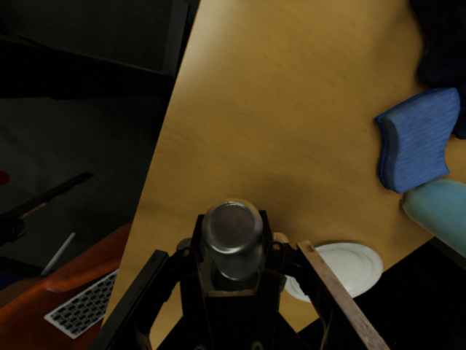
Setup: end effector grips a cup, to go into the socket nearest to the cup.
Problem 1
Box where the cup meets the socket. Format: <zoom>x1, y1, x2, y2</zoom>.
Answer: <zoom>140, 170, 300, 330</zoom>
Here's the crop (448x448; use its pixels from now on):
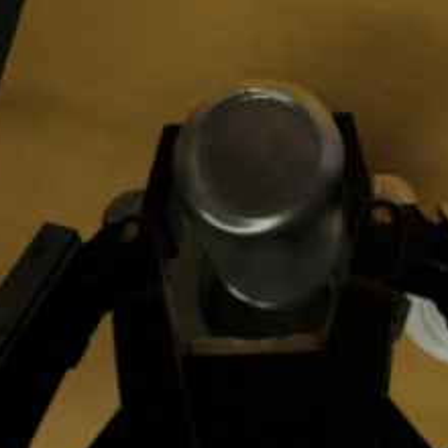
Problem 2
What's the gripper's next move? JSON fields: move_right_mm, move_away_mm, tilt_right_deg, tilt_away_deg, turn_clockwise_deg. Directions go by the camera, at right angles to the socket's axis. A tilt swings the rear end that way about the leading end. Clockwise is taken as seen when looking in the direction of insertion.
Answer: {"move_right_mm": -8.6, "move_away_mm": -11.9, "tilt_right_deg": 1, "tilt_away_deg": 6, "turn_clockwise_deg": 0}
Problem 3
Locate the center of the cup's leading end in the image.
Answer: [274, 232]
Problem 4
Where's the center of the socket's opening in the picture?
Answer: [264, 278]
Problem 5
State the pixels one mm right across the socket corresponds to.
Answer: 2.3
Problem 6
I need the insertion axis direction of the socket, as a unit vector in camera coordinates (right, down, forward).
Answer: [0.10, 0.74, 0.67]
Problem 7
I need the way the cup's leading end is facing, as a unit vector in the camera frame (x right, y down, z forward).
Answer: [0.09, 0.66, 0.75]
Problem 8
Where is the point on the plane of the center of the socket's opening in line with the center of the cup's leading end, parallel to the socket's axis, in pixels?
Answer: [276, 245]
